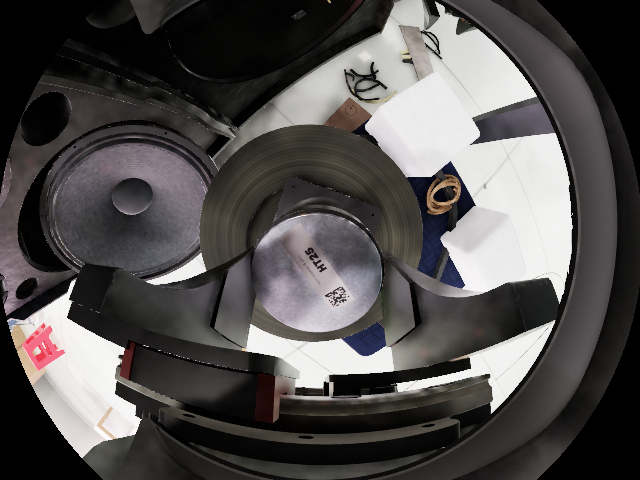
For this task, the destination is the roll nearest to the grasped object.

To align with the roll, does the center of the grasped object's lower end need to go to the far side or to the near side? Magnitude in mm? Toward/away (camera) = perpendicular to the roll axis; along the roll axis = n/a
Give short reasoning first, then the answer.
Leading end at (320, 238), roll at (307, 248)
Gap along the axis ≈ 1.3 mm
Pushed straight on, it lands at (320, 237)
Its miss has a component of 12.5 px to the near side
Scale that way ≈ 1.02 px/mm
Offset = 12.5 / 1.02 = 12.3 mm
So: Far side, 12.3 mm
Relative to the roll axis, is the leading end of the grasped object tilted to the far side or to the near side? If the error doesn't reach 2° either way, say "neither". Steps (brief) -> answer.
If it were straight, the grasped object would be seen about 15° from end-on
It's seen about 16° from end-on
Its tail end leans 16 - 15 = 1° to the far side, so its leading end points to the near side
So: neither
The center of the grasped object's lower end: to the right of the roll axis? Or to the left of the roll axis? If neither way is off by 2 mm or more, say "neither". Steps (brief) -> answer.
Leading end at (320, 238), roll at (307, 248)
Gap along the axis ≈ 1.3 mm
Pushed straight on, it lands at (320, 237)
Its miss has a component of 10.9 px right
Scale that way ≈ 1.06 px/mm
Offset = 10.9 / 1.06 = 10.3 mm
So: Right
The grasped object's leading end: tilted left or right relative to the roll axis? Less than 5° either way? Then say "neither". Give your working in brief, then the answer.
Leading end at (320, 238)
50 mm back along its center line: (318, 257)
If it were straight, that would be at (318, 255)
The difference has a component of 0.3 px left
At about 1.39 px/mm, that's 0.3 / 1.39 = 0.2 mm
Its tail end leans asin(0.2 / 50) = 0° that way
So: neither
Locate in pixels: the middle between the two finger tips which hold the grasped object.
(317, 247)
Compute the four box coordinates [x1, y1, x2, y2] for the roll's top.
[198, 124, 423, 341]
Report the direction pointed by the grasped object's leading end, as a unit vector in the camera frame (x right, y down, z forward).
[0.03, -0.28, 0.96]
